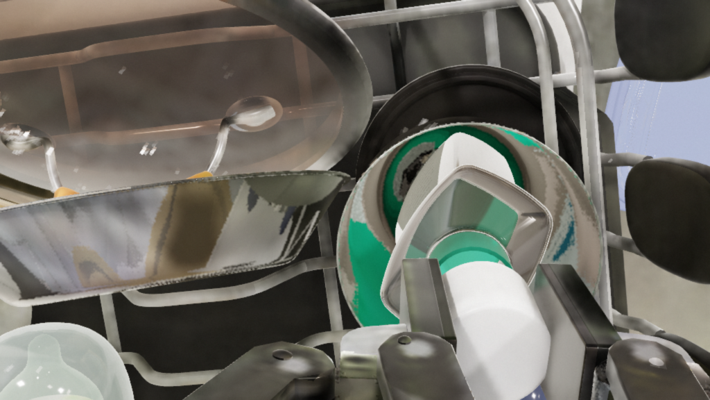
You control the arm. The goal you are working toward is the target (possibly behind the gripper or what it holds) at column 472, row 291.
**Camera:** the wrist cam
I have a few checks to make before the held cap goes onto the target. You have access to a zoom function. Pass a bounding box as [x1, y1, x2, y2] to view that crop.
[400, 200, 580, 380]
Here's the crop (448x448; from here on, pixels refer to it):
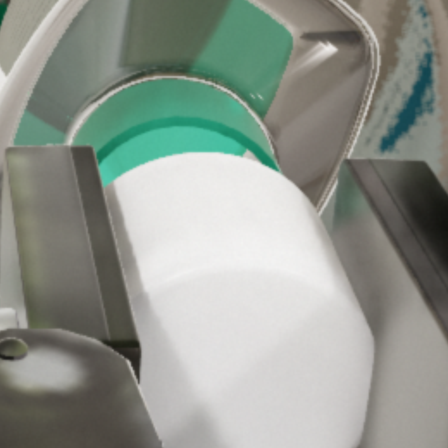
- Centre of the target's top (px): (180, 227)
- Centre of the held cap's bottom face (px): (193, 275)
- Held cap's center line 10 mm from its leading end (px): (214, 338)
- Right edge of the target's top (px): (294, 205)
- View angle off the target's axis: 16.6°
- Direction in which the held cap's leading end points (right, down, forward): [-0.02, -0.38, 0.93]
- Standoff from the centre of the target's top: 9.1 mm
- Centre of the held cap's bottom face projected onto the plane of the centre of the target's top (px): (187, 244)
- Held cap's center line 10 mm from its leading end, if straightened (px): (201, 313)
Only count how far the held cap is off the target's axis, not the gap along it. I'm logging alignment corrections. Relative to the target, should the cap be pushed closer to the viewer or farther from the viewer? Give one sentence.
It should be pushed closer to the viewer.
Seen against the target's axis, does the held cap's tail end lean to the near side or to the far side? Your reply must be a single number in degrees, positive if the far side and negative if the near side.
13.2
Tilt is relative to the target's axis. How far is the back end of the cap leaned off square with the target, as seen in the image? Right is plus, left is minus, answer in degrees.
3.2°
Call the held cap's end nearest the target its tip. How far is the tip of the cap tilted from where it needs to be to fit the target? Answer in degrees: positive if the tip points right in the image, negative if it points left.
-3.2°
